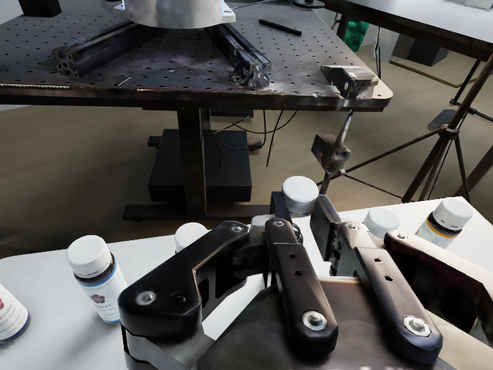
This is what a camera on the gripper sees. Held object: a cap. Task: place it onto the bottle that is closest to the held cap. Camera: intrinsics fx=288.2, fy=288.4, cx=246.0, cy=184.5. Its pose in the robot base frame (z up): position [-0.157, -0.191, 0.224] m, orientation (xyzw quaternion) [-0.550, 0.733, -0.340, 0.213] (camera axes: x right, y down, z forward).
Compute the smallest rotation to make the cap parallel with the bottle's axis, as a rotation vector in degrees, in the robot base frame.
[2, 4, 0]
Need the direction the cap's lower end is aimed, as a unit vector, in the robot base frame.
[0.07, -0.03, -1.00]
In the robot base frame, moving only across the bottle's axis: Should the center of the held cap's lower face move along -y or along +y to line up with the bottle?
-y
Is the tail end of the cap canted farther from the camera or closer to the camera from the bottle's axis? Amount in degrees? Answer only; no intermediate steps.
4 degrees closer
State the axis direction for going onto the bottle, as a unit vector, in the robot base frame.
[0.00, 0.00, -1.00]
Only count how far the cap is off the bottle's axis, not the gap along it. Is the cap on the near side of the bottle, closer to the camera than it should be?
Yes
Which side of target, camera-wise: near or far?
Near.
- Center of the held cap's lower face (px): (296, 203)
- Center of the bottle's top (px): (288, 230)
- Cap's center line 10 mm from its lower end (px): (299, 192)
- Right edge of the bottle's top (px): (300, 233)
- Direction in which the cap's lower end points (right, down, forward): [-0.05, 0.68, 0.73]
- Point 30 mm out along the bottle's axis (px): (296, 199)
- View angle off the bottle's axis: 40 degrees
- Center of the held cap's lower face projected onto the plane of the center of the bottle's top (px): (288, 233)
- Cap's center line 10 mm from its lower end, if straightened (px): (299, 191)
